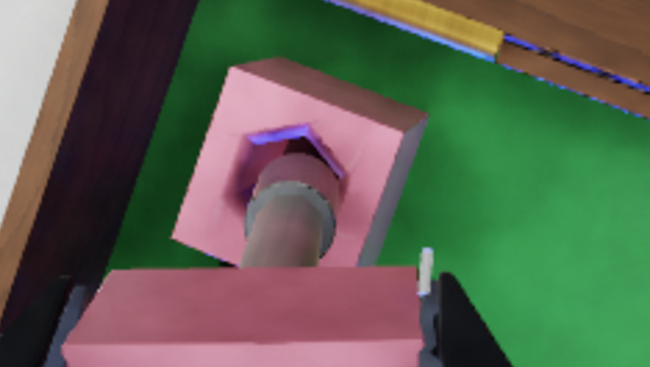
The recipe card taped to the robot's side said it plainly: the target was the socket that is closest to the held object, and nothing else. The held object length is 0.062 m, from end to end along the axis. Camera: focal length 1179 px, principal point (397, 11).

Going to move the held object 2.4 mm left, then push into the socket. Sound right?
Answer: Not yet. Swing the held object's back end 10° left and 7° up in the image, pivoting on its leading end. Then make that move, and slide it straight in.
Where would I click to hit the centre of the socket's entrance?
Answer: (285, 187)
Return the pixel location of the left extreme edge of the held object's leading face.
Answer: (255, 194)
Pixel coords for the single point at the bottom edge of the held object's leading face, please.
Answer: (298, 234)
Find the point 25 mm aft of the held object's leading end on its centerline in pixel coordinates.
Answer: (282, 256)
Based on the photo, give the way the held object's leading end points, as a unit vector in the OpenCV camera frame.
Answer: [-0.01, -0.13, 0.99]
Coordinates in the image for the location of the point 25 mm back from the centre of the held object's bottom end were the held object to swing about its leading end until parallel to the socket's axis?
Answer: (243, 230)
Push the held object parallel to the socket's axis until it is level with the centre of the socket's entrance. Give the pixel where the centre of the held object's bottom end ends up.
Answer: (302, 190)
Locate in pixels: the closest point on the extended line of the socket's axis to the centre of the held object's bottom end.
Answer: (280, 190)
